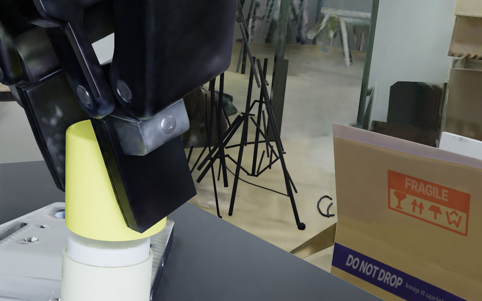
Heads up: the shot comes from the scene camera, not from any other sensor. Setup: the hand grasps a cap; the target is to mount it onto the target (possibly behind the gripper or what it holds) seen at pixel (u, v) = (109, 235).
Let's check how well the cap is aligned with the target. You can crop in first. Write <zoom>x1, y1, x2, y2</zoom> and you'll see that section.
<zoom>10, 111, 200, 301</zoom>
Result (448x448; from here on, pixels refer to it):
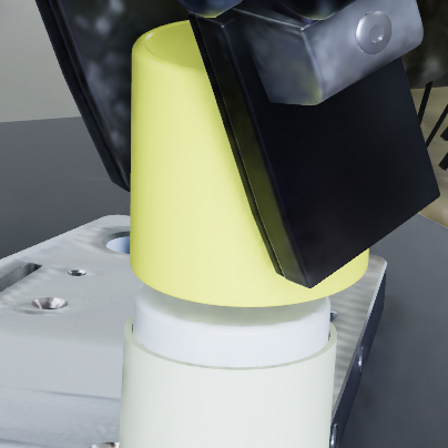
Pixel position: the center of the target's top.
(234, 293)
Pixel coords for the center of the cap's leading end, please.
(250, 260)
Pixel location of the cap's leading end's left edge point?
(130, 259)
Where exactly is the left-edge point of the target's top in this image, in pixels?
(134, 289)
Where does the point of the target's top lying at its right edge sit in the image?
(332, 297)
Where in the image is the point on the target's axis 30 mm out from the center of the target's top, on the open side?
(247, 65)
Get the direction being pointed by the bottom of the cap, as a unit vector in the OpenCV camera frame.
[-0.07, 0.96, 0.28]
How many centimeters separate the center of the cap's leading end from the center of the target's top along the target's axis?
0.4 cm
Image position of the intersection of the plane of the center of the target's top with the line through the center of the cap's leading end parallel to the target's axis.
(248, 287)
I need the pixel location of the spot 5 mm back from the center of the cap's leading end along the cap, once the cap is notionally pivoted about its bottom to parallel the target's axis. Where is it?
(252, 223)
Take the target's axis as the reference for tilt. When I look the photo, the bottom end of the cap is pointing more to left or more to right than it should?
right
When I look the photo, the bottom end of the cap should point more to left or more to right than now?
left
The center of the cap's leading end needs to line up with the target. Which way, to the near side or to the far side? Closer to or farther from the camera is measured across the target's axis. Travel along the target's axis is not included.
Near side
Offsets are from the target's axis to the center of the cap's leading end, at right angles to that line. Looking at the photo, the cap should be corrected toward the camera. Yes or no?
Yes
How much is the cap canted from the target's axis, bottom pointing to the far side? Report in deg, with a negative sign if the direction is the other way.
+3
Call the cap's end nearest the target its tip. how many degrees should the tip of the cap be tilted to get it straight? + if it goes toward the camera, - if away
+3°
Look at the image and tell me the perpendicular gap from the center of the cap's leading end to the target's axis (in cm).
0.3 cm
